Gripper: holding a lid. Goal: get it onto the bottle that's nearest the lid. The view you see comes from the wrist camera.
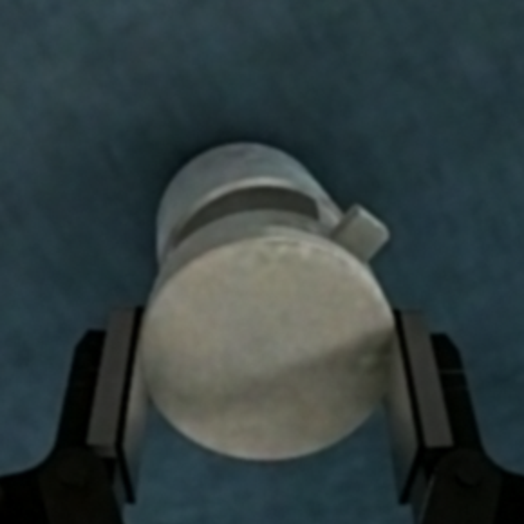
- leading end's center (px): [265, 317]
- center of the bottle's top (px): [261, 278]
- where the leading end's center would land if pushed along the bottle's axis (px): [262, 308]
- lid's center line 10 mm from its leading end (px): [266, 338]
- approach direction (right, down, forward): [-0.14, -0.17, 0.97]
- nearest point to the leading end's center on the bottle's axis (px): [265, 287]
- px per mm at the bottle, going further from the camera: 4.0
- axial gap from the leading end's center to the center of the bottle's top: 6.0 mm

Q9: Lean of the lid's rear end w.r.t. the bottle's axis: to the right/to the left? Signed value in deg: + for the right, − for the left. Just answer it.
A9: -7

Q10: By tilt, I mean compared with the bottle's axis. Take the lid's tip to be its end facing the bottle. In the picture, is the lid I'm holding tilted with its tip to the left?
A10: No

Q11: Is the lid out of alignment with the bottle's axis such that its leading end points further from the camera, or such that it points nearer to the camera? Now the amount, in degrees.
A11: 2 deg nearer

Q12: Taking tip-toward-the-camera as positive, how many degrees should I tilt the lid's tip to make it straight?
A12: -2 degrees

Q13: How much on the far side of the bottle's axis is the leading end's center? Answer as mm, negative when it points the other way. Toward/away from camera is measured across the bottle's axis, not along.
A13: 7.2
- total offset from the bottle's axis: 7.5 mm
